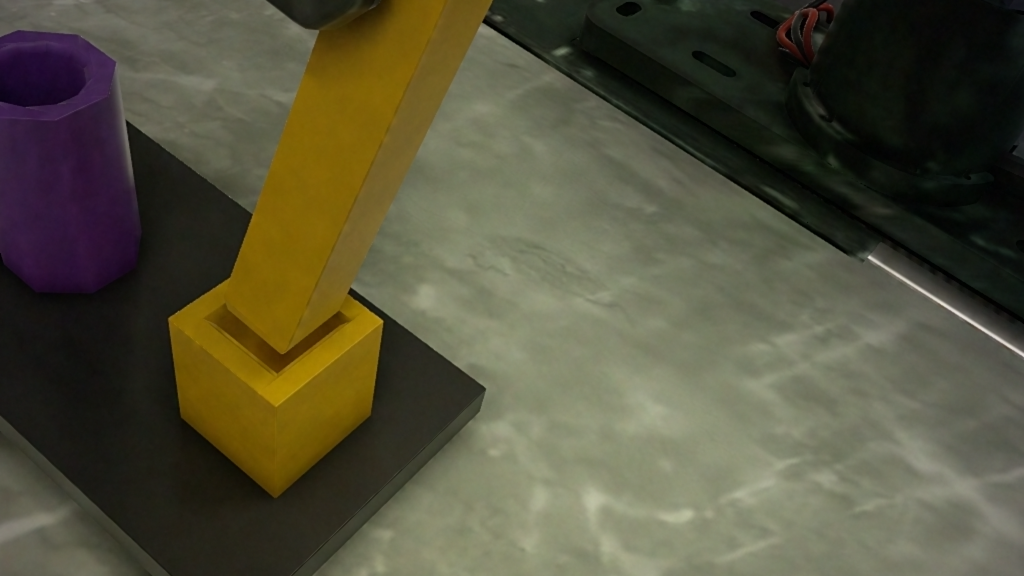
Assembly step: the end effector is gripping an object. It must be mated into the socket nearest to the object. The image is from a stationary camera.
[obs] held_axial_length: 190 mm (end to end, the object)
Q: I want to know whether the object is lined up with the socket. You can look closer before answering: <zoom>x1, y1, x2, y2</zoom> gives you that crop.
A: <zoom>90, 60, 470, 440</zoom>
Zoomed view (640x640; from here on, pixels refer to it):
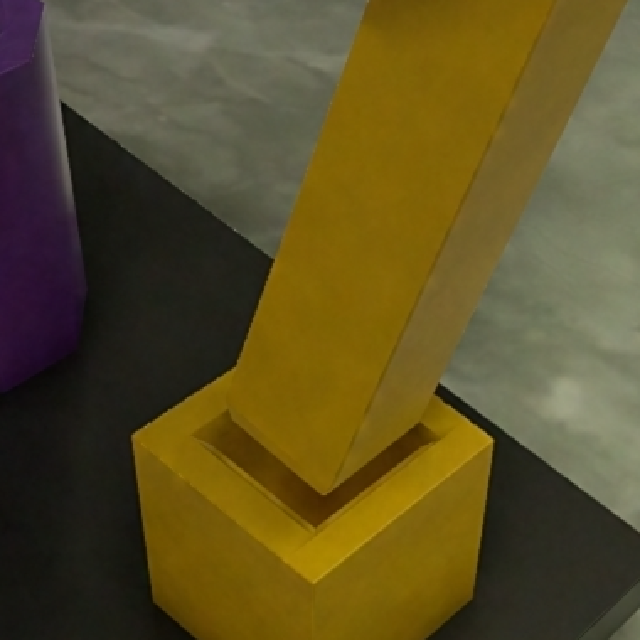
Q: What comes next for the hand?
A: Swing the object's back end 15° left, pivoting on its bottom. Roll it 5° clockwise, as seen from its back end. Shift the object 2 mm farther from the camera. Then push it straight in.
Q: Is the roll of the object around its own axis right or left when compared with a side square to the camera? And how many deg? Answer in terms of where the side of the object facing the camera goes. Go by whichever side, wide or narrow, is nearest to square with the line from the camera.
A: Left, 24°
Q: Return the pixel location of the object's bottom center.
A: (316, 428)
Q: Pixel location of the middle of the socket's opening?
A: (317, 436)
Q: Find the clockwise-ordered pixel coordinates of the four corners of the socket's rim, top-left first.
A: (196, 435), (320, 351), (434, 438), (314, 530)
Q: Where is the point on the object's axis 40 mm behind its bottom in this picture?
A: (441, 138)
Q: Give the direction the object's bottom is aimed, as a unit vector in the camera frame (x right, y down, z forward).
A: [-0.43, 0.63, 0.65]
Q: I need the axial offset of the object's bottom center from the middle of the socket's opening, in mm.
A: 4 mm
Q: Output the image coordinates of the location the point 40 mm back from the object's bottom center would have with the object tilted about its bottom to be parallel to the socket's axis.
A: (318, 119)
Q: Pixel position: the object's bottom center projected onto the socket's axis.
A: (317, 412)
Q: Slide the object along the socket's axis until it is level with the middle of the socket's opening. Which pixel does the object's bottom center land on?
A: (316, 453)
